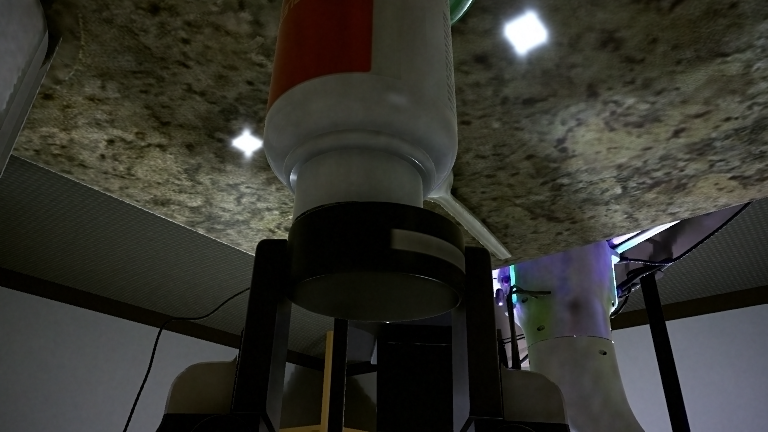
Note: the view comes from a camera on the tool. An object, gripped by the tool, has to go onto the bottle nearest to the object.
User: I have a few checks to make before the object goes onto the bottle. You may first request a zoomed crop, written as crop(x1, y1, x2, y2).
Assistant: crop(230, 100, 500, 370)
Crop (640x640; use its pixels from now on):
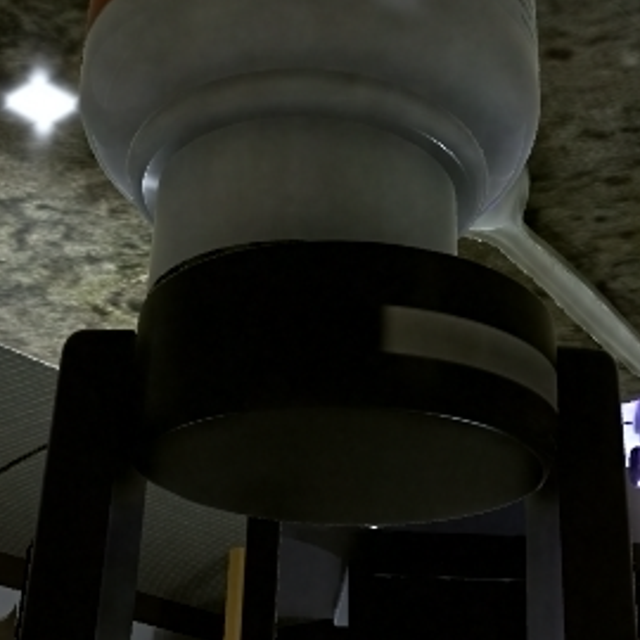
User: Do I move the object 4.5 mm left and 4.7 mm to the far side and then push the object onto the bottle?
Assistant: No. Tilt the object's tail end 3 deg to the near side, pivoting on its leading end. Then make that move, and slide it straight on.
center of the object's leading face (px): (347, 331)
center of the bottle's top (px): (302, 319)
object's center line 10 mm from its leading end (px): (344, 429)
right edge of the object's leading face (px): (552, 338)
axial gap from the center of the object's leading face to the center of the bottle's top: 3.5 mm
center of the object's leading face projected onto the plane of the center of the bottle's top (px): (347, 299)
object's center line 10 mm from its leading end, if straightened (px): (344, 427)
